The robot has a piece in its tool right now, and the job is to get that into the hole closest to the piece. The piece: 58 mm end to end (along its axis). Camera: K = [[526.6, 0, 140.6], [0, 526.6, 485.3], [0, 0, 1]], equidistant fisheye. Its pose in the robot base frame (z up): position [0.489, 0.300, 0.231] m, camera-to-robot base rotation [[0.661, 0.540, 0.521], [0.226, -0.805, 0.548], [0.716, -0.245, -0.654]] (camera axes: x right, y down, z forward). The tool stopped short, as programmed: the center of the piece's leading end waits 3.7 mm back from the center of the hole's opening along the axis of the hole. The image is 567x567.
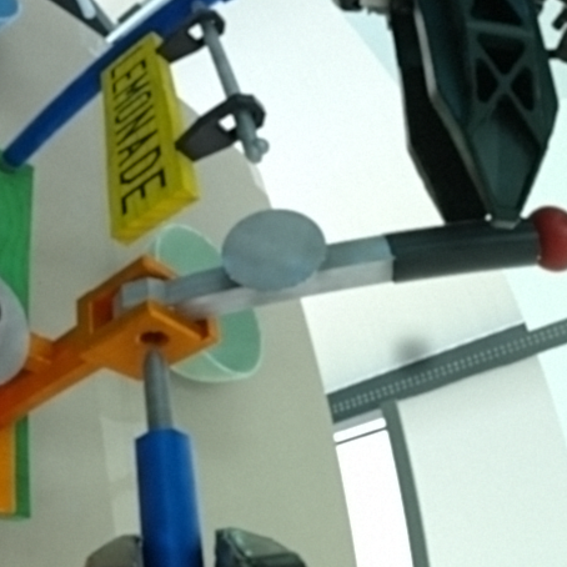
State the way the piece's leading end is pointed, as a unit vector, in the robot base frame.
[-0.33, 0.94, -0.08]
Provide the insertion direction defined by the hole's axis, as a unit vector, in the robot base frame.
[-0.43, 0.90, 0.02]
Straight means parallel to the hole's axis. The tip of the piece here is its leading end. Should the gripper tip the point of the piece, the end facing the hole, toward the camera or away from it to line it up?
Toward the camera
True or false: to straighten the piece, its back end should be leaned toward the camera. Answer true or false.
false
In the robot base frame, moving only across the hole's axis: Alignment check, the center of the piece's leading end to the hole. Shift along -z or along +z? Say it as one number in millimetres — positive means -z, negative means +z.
-0.2
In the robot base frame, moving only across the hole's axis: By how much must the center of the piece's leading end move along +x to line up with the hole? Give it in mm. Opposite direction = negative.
0.0
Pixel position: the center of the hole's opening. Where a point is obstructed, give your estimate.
(152, 339)
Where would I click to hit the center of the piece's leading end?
(153, 352)
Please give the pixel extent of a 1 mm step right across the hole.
4.1
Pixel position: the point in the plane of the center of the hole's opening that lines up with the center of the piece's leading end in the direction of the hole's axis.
(152, 339)
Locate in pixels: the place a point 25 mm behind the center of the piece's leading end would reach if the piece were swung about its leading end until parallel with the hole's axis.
(162, 450)
